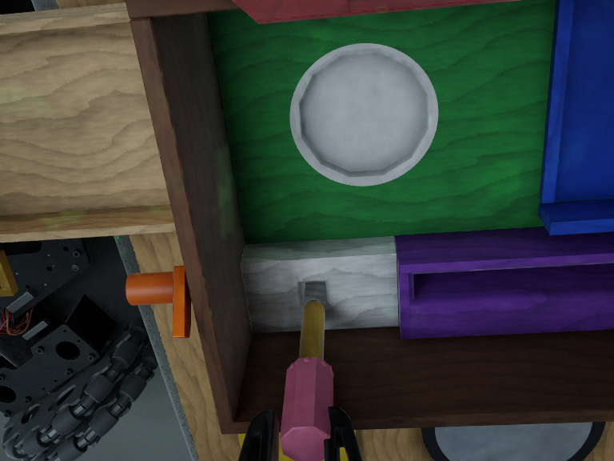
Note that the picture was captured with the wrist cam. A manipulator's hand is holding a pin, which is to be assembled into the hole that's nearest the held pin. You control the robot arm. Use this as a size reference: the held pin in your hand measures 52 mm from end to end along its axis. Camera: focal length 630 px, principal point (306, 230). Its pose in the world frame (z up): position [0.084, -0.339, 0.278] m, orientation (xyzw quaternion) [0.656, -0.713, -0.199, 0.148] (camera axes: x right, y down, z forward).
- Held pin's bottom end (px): (314, 304)
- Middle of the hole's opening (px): (314, 294)
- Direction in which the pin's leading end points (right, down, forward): [0.04, -0.49, 0.87]
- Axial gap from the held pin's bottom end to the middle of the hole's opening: 1.5 mm
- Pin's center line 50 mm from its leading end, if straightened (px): (305, 437)
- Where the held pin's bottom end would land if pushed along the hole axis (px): (314, 301)
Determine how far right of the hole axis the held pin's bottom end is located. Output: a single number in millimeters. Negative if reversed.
0.1
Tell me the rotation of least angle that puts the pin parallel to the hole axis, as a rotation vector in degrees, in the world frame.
[0, 1, 0]
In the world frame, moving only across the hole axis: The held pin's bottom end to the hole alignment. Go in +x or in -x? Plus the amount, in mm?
+x, 2.3 mm
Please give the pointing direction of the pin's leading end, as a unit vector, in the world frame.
[0.01, 0.01, -1.00]
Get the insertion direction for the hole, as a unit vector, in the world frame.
[0.00, 0.00, -1.00]
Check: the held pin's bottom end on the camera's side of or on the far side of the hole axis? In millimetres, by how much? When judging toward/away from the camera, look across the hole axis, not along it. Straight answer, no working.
Far side, 2.3 mm
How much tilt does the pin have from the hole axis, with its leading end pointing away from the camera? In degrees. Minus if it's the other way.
-1
